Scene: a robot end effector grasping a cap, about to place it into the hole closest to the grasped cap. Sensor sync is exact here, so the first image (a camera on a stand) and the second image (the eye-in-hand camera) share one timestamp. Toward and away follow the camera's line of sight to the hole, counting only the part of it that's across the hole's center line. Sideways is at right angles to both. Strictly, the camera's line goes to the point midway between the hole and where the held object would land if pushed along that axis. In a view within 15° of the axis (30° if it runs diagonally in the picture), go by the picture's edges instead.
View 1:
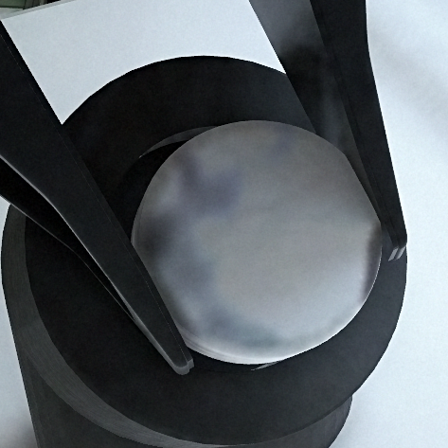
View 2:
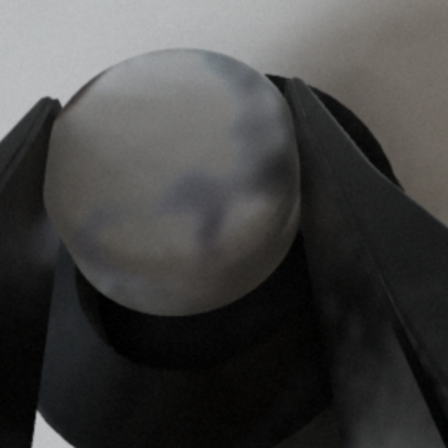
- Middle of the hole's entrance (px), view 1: (230, 247)
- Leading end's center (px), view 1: (249, 250)
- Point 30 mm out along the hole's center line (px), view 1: (286, 219)
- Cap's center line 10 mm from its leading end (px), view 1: (257, 243)
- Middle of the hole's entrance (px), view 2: (198, 231)
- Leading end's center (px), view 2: (184, 195)
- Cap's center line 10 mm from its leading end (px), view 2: (177, 165)
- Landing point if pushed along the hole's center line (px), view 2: (199, 220)
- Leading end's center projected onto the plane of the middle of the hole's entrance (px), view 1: (234, 257)
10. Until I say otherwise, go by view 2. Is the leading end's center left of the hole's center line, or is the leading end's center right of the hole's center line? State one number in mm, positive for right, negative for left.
1.1
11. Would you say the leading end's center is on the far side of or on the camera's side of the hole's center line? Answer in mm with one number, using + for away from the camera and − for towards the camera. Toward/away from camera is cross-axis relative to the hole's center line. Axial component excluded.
1.8
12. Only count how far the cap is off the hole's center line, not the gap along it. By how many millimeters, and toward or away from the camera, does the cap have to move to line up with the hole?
1.8 mm toward the camera.
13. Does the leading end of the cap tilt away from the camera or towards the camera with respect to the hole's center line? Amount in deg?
8 degrees away
